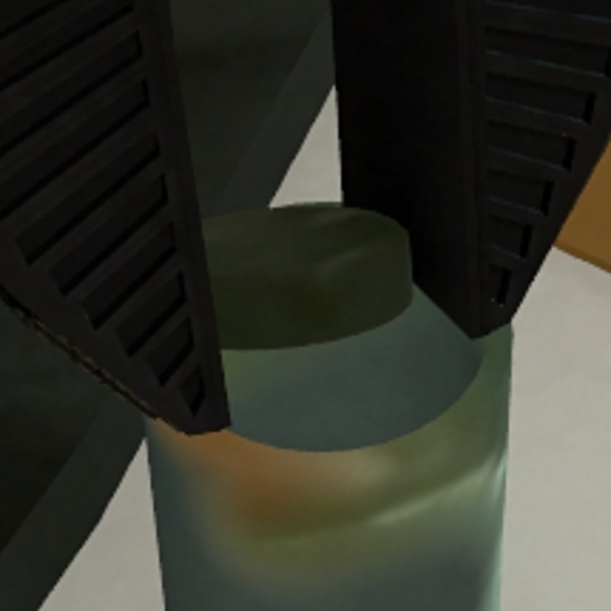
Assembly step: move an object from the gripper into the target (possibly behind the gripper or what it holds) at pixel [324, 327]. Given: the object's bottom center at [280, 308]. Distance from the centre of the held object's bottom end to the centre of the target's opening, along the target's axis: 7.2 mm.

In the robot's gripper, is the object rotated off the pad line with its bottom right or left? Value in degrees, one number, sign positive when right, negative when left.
-7
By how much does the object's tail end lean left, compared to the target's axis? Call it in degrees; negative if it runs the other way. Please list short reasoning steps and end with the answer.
Bottom at [280, 308]
10 mm back along its center line: [270, 209]
If it were straight, that would be at [276, 234]
The difference has a component of 5.5 px left
At about 10.53 px/mm, that's 5.5 / 10.53 = 0.5 mm
Its tail end leans asin(0.5 / 10) = 3° that way, so its bottom points right
Final answer: 3
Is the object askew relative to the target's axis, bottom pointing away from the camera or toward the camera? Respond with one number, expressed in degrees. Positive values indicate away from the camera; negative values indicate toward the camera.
-29
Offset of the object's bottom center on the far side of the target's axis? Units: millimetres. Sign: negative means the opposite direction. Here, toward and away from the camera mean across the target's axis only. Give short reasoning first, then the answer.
Bottom at [280, 308], target at [324, 327]
Gap along the axis ≈ 7.2 mm
Pushed straight in, it lands at [282, 359]
Its miss has a component of 30.0 px toward the camera
Scale that way ≈ 7.27 px/mm
Offset = 30.0 / 7.27 = 4.1 mm
Final answer: -4.1
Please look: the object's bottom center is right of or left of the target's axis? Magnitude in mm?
4.2 mm left
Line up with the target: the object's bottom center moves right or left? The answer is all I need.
right
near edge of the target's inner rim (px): [330, 453]
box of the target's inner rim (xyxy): [159, 215, 488, 452]
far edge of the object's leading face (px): [283, 271]
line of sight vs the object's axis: 73°
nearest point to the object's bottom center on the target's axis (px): [322, 277]
